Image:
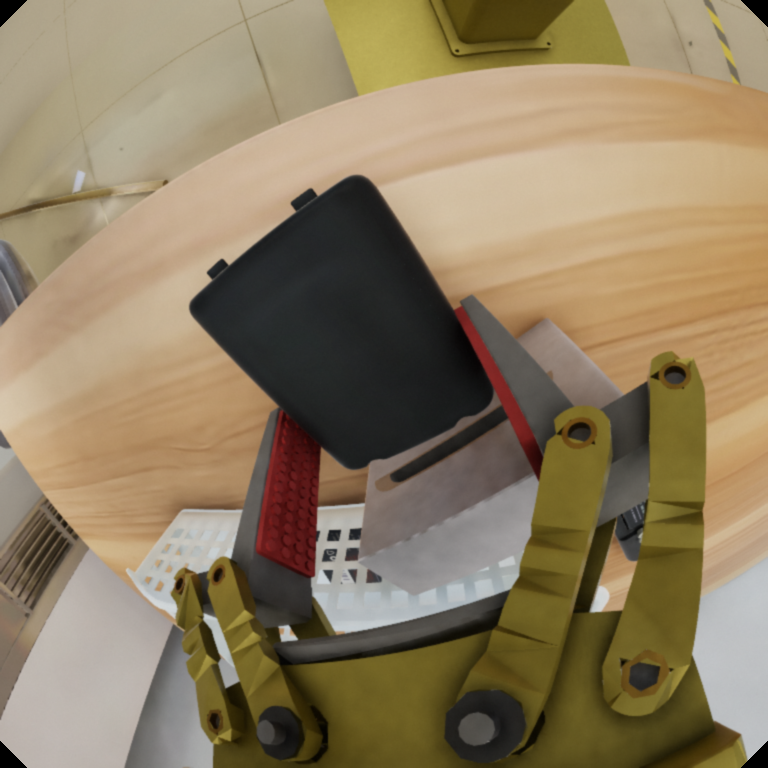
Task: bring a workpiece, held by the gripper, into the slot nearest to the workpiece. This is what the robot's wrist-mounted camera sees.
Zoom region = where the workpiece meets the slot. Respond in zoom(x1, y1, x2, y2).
zoom(180, 210, 620, 650)
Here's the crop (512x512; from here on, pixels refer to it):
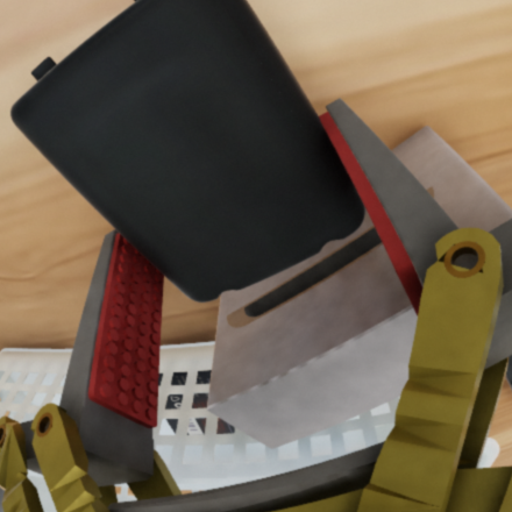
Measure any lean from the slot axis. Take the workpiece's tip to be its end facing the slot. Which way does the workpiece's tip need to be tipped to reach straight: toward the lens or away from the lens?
Toward the lens, by 11°.
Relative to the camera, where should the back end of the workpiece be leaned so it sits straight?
Away from the camera
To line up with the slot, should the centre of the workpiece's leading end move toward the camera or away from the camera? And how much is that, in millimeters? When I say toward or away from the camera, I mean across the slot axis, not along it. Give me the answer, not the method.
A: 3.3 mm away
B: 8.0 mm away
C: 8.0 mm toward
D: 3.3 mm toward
D
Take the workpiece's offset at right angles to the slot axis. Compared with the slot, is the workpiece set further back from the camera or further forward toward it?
Further back
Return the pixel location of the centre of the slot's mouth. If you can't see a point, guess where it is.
(325, 268)
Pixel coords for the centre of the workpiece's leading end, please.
(279, 268)
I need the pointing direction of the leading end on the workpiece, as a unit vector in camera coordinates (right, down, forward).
[0.54, 0.67, 0.51]
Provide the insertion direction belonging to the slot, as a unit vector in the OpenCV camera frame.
[0.65, 0.68, 0.34]
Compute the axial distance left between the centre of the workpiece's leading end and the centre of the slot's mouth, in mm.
9.7 mm
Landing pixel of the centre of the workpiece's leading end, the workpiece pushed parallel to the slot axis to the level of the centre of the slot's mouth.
(297, 286)
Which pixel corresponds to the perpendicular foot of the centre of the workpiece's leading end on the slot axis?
(308, 248)
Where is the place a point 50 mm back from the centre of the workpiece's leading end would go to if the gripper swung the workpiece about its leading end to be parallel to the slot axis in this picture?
(168, 154)
